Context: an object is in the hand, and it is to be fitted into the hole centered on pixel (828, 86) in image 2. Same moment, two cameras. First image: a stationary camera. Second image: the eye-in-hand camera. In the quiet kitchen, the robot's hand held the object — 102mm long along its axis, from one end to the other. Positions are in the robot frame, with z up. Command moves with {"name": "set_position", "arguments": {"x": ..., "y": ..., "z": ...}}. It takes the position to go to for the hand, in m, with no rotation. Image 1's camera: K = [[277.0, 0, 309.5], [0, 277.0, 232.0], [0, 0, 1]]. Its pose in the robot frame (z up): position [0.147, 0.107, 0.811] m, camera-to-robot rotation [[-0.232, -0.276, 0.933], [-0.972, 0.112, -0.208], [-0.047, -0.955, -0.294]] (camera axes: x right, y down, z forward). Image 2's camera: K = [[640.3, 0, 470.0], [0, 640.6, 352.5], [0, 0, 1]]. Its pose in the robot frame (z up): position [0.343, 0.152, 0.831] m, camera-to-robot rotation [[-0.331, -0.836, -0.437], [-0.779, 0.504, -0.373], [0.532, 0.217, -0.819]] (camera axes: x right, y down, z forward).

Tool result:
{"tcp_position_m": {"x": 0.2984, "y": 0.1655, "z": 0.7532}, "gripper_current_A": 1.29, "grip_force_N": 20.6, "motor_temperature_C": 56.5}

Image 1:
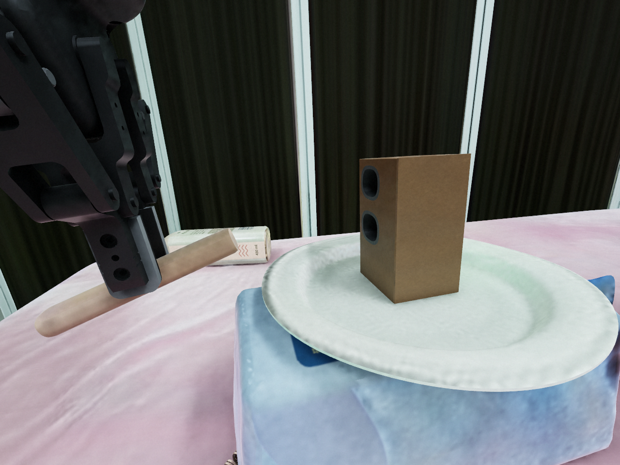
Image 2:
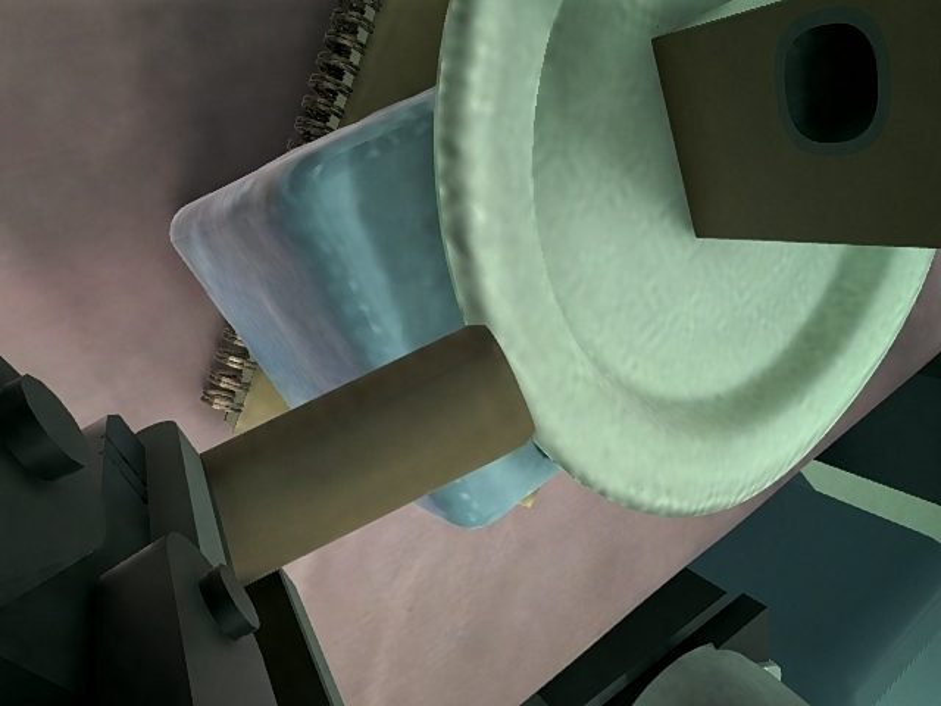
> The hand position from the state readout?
{"x": 0.2984, "y": 0.1655, "z": 0.7532}
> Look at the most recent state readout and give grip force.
20.6 N
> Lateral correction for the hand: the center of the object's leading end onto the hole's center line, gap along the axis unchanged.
{"name": "set_position", "arguments": {"x": 0.3082, "y": 0.1655, "z": 0.7475}}
